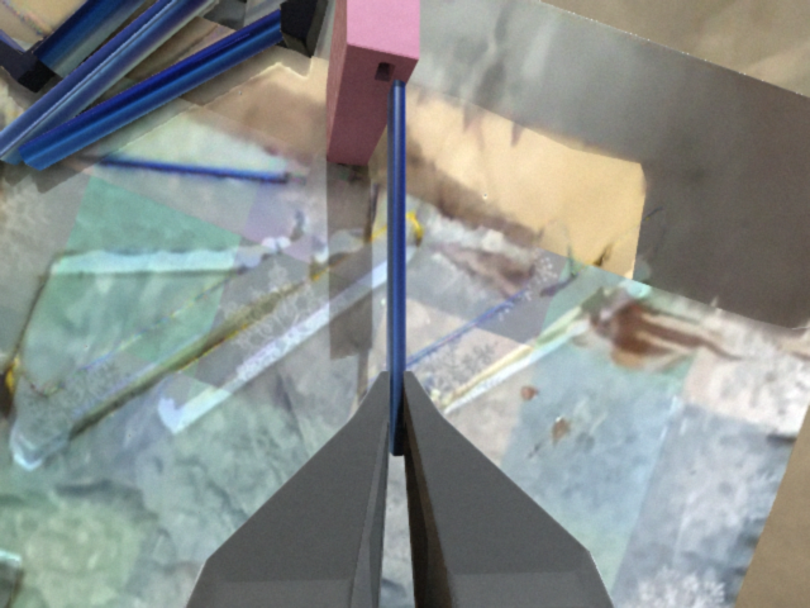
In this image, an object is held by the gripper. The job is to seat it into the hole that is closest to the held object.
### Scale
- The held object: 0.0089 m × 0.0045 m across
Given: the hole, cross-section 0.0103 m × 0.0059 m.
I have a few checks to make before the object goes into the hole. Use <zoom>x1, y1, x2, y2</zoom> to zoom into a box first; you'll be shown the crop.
<zoom>330, 50, 480, 200</zoom>
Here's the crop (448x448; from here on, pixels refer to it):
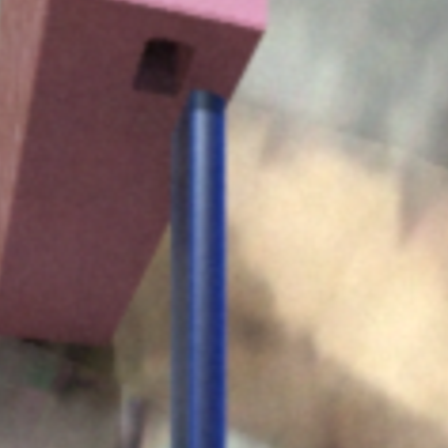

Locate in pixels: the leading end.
x=198, y=115

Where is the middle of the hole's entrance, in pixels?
x=163, y=68

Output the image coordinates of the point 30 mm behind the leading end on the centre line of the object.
x=198, y=352

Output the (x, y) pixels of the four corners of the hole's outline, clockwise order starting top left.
x=148, y=35, x=198, y=45, x=176, y=98, x=130, y=89

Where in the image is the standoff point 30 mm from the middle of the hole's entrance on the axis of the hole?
x=163, y=320

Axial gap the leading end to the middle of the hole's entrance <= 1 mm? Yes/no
no

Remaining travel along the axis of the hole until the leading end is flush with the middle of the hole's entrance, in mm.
4 mm

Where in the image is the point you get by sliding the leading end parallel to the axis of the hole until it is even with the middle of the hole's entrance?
x=198, y=78

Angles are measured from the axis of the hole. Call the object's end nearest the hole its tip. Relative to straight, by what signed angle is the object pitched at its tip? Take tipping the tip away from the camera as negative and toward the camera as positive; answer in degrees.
-6°

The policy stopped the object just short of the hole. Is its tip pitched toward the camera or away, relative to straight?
Its tip is pitched away from the camera.

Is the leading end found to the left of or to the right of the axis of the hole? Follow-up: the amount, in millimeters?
right, 4 mm

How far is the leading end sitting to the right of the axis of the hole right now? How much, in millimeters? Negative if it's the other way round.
4

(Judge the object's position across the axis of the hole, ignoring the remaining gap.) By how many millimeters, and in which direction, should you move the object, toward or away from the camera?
2 mm toward the camera

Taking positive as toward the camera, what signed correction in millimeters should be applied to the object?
+2 mm
